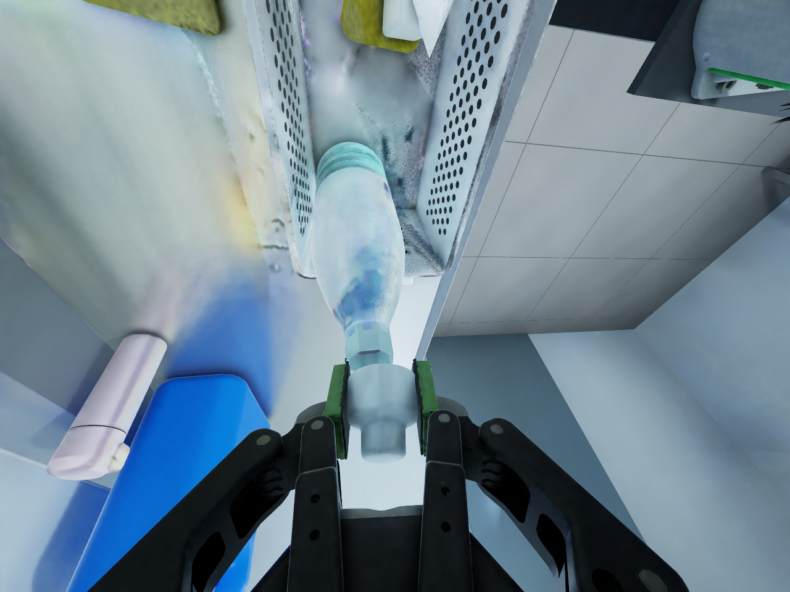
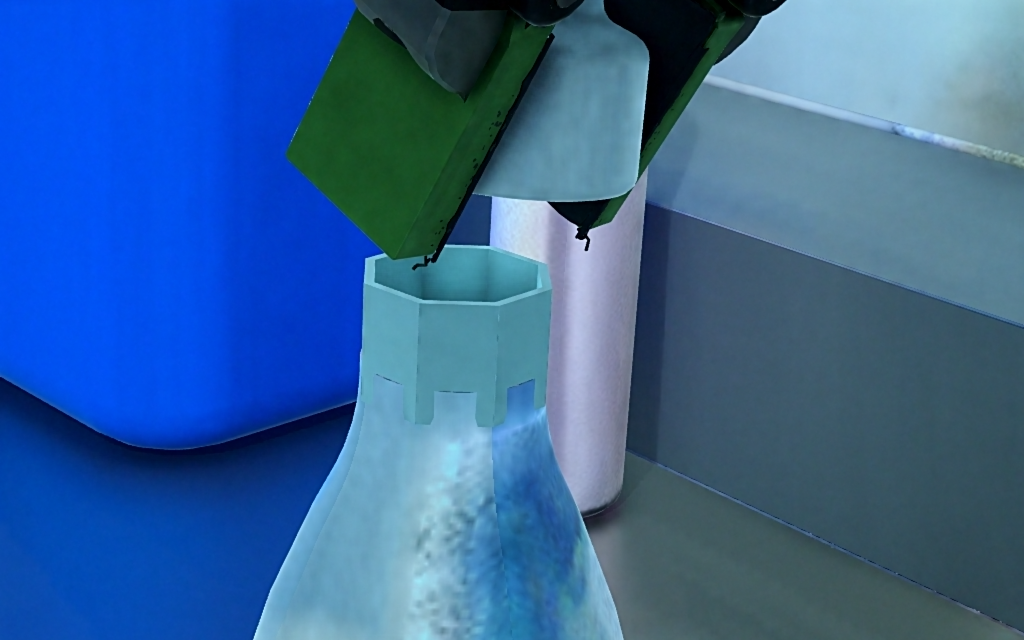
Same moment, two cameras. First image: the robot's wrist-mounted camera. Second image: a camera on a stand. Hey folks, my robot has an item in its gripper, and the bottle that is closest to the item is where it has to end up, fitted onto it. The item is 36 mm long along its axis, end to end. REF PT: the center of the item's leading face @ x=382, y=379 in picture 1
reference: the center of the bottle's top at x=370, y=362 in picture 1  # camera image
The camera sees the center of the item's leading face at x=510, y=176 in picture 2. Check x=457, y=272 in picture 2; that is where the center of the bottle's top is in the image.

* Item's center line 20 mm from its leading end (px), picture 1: x=383, y=419
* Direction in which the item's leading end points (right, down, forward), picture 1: [-0.04, -0.74, 0.67]
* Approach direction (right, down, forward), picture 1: [-0.15, -0.72, 0.68]
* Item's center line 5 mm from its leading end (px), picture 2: x=513, y=140
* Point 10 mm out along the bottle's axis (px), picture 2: x=460, y=207
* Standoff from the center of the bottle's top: 19 mm
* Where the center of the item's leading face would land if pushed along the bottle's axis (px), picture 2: x=503, y=304
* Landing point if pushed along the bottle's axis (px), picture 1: x=378, y=348

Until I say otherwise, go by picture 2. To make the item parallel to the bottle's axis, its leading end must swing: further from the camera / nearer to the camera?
Further

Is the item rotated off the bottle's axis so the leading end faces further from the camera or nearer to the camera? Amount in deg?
5 degrees nearer

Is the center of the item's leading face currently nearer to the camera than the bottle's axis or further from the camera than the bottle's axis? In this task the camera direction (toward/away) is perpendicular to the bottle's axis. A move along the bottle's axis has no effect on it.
Nearer
